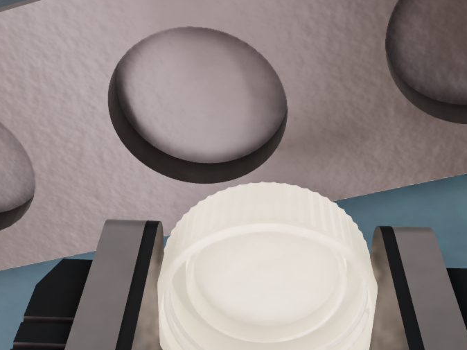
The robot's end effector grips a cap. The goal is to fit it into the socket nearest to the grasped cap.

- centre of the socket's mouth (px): (197, 110)
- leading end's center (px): (266, 265)
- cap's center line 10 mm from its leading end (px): (266, 313)
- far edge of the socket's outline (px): (187, 182)
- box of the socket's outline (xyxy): [107, 26, 287, 183]
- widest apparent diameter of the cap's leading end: 206 px
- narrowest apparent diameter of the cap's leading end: 163 px
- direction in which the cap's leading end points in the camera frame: [0.00, -0.51, 0.86]
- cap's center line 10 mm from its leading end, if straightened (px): (261, 317)
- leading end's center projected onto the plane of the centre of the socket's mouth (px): (275, 154)

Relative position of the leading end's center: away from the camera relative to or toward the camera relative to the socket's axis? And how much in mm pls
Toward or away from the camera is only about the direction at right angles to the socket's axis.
6 mm away

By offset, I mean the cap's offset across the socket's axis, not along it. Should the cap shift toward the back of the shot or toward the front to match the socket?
Toward the front

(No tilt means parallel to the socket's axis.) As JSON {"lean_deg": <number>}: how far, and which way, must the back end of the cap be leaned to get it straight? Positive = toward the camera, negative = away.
{"lean_deg": -3.9}

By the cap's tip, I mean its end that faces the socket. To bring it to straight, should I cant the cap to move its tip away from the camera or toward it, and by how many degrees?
Tip toward the camera, 3.9°

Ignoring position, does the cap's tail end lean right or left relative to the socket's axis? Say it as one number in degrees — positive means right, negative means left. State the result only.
3.0

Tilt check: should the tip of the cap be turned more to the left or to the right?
right
